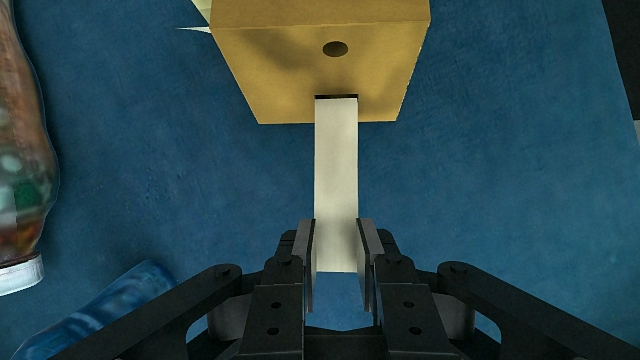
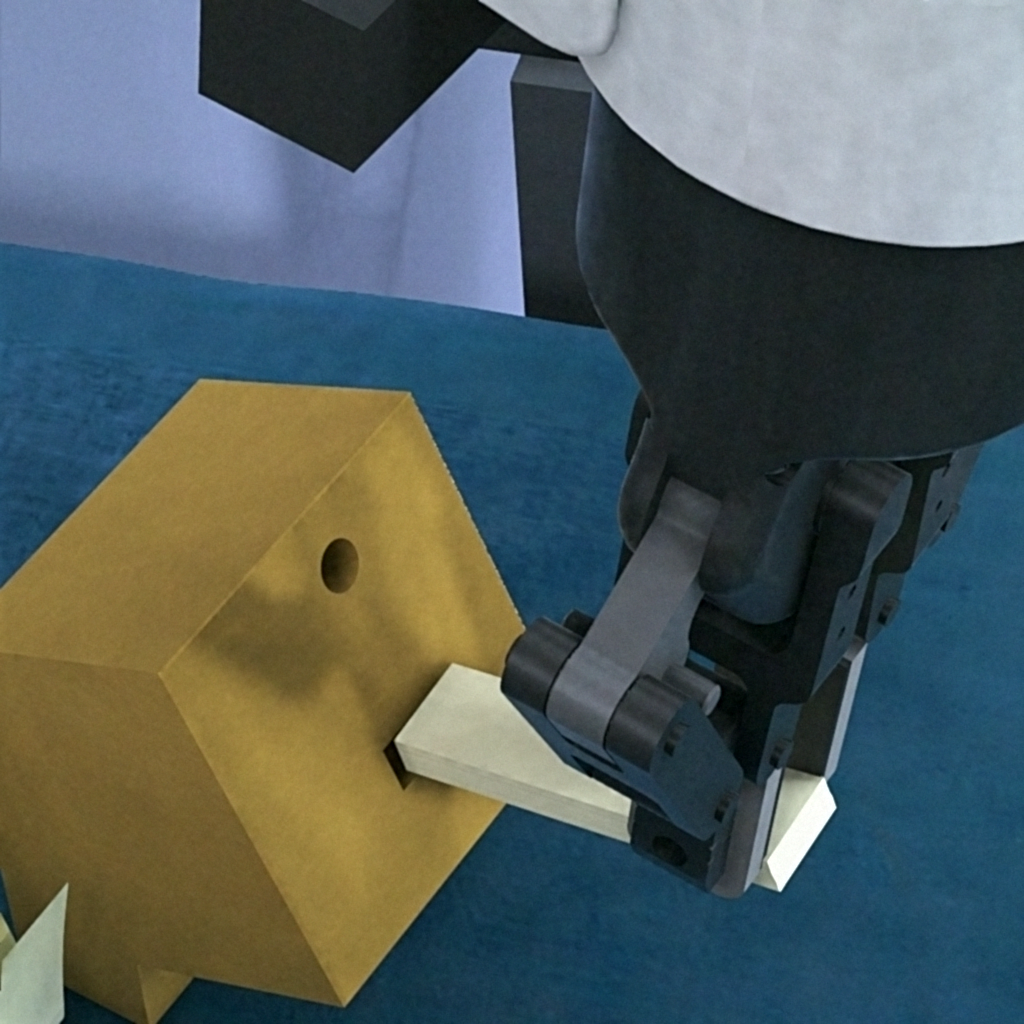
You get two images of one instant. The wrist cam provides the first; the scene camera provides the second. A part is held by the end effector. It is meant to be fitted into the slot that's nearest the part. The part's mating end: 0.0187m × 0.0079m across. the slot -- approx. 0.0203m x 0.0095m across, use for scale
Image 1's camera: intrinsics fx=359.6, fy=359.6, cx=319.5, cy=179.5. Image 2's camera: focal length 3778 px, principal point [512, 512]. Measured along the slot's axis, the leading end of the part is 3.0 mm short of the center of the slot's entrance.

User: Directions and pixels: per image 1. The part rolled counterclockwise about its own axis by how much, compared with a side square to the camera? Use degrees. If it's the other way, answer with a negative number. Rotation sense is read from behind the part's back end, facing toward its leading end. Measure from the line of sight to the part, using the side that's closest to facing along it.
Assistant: 5

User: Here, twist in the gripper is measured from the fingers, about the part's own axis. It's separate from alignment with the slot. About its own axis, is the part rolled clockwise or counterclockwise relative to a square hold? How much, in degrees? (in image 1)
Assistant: Counterclockwise, 6°

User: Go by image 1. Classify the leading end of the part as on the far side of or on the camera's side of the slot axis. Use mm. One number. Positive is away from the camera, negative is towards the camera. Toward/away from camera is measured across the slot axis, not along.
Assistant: -4.0

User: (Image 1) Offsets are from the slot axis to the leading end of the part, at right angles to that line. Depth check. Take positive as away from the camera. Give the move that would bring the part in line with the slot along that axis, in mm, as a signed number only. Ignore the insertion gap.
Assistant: +4.0

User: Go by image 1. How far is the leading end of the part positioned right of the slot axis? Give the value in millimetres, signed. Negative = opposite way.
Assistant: 0.0

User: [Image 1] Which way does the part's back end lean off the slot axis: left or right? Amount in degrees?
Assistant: Left, 1°

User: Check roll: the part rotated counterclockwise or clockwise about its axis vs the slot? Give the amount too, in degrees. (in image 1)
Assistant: Counterclockwise, 5°

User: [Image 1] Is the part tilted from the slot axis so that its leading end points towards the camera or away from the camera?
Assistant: Towards

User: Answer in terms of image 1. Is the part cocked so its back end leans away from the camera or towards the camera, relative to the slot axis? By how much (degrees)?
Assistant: Away, 11°
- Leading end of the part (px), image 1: [336, 101]
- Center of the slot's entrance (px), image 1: [336, 99]
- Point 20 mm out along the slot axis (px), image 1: [337, 139]
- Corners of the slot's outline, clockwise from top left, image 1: [313, 95], [358, 93], [357, 103], [315, 104]
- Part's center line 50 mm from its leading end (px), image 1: [336, 212]
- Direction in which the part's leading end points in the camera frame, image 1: [0.00, -1.00, 0.08]
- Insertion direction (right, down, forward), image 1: [0.00, -0.96, 0.27]
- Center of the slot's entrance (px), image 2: [425, 731]
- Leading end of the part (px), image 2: [429, 716]
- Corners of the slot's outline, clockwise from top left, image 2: [446, 673], [467, 713], [403, 791], [382, 750]
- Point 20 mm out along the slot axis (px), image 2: [512, 744]
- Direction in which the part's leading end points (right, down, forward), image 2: [-0.81, -0.22, 0.54]
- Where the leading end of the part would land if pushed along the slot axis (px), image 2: [416, 714]
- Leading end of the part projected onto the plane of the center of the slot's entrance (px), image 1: [336, 95]
